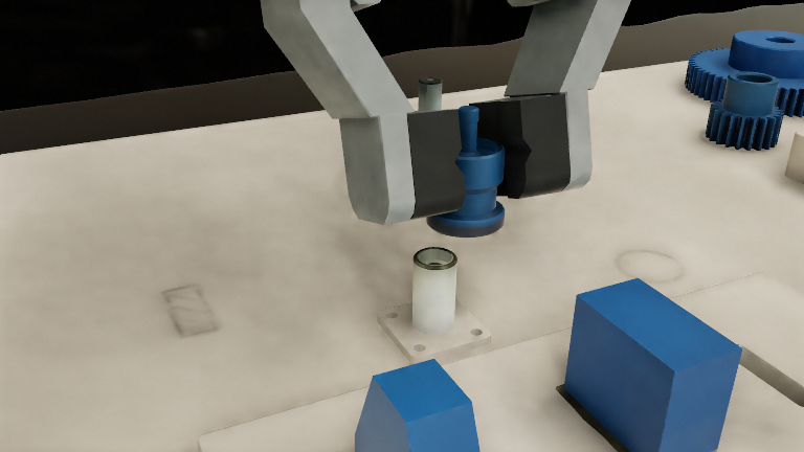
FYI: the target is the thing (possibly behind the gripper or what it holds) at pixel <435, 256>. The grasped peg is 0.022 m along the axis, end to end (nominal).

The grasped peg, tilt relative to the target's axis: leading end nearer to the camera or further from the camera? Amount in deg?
nearer, 4°
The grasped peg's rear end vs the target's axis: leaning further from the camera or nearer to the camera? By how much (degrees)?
further, 4°
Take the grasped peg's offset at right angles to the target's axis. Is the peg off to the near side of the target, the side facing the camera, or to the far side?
far
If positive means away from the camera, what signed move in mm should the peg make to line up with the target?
-2 mm
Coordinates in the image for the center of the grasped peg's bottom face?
(465, 223)
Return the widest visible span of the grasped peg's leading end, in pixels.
78 px
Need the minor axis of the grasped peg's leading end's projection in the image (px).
29 px
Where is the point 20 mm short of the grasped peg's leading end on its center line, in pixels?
(467, 118)
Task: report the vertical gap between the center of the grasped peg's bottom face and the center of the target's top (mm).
7 mm
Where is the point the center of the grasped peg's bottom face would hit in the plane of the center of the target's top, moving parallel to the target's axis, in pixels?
(463, 254)
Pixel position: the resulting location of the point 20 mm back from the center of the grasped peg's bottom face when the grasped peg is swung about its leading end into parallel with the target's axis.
(470, 121)
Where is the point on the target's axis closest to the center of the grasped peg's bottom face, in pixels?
(436, 225)
